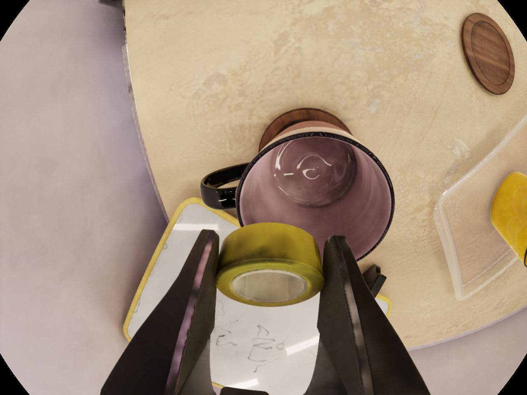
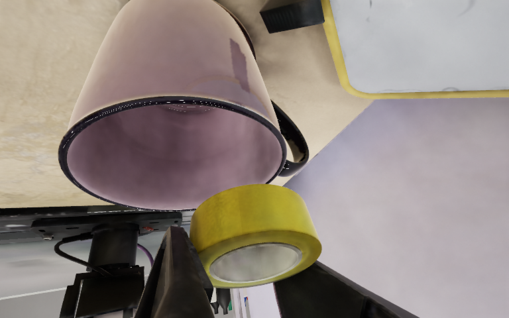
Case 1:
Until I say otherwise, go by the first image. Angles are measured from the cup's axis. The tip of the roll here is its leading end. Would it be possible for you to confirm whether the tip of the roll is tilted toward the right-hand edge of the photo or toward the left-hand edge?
It is tilted toward the left-hand edge.

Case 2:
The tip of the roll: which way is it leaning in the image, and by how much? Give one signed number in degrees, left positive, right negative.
10°

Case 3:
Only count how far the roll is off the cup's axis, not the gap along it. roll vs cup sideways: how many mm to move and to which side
20.6 mm, right

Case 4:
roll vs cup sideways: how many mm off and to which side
20.6 mm, left

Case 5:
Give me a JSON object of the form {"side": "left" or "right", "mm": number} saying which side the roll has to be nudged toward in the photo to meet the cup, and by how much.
{"side": "right", "mm": 20.6}

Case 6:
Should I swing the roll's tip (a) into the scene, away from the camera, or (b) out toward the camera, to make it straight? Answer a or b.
a

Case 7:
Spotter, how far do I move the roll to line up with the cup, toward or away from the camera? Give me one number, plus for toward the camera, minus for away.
+10.1 mm

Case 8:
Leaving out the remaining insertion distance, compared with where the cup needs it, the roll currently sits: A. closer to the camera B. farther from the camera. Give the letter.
B

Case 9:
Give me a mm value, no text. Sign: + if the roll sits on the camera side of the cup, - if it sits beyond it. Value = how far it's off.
-10.1
